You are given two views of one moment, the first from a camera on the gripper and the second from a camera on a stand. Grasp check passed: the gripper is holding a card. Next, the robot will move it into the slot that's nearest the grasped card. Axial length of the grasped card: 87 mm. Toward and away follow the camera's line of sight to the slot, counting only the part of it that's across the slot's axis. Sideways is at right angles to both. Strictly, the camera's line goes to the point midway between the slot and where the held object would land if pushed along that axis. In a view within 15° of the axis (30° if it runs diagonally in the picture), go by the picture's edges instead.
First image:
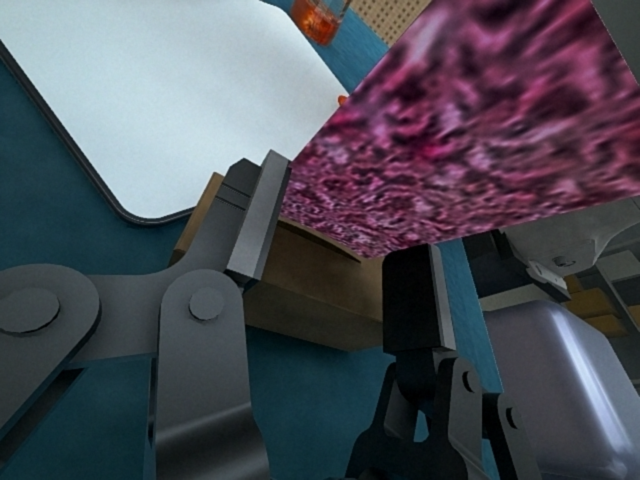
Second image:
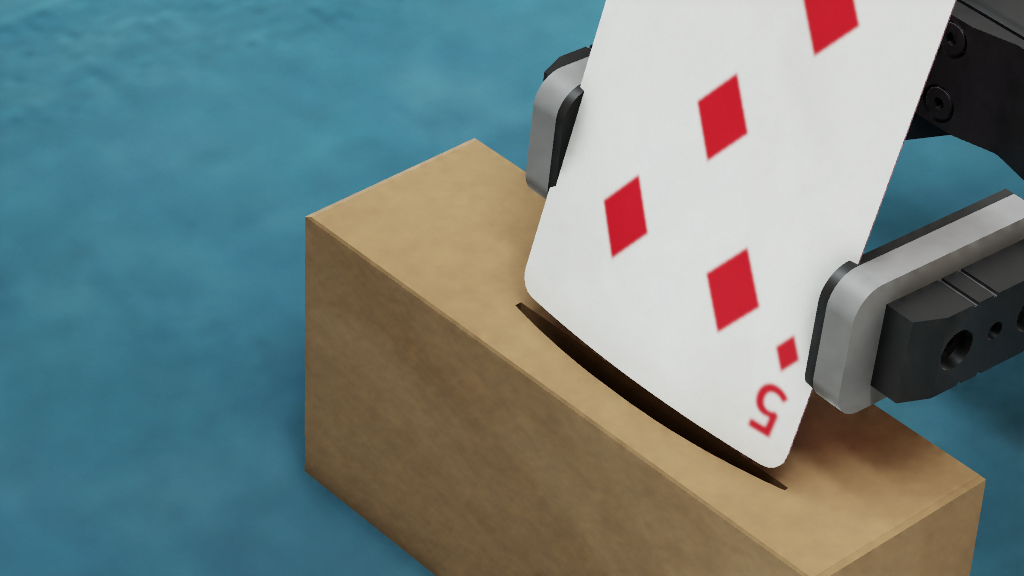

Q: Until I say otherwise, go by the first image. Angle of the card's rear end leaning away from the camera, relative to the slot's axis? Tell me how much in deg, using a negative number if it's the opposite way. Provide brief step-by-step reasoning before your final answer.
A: If it were straight, the card would be seen about 46° from end-on
It's seen about 32° from end-on
Its rear end leans 46 - 32 = 14° nearer to the camera, so its leading end points further from the camera
Answer: -14

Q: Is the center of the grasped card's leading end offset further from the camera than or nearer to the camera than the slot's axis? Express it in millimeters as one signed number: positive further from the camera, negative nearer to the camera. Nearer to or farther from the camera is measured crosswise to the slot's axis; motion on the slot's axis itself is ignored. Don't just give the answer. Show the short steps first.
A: The first image: leading end at [315, 233], slot at [310, 236]
The second image: leading end at [639, 379], slot at [640, 397]
Let g be the gap along the axis, d the offset away from the first image's camera, and s the offset downward in the first image
s ≈ 0.1 mm
In the first image it looks 2.5 mm out along the axis: 0.7 g + 0.71 d = 2.5
In the second image it looks -0.2 mm across the axis (right is positive): -0.97 d - 0.24 s = -0.2
Solving: g = 3.4 mm, d = 0.2 mm
Answer: 0.2

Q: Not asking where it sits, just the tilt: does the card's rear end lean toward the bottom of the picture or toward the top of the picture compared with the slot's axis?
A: down

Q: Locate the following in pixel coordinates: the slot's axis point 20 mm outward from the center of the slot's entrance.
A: [339, 212]

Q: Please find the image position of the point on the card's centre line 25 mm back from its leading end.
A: [351, 216]

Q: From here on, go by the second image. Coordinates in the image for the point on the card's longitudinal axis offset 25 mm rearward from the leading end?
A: [690, 230]

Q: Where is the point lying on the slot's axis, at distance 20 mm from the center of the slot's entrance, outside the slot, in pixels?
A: [649, 288]

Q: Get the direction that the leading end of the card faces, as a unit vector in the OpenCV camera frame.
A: [-0.27, 0.86, 0.43]

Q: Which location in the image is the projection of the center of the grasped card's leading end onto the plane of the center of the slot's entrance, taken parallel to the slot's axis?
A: [638, 397]

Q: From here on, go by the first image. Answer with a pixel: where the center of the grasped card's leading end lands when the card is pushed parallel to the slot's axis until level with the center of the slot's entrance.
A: [311, 236]

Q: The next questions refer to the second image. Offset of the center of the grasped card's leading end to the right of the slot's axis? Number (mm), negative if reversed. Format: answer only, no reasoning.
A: -0.2
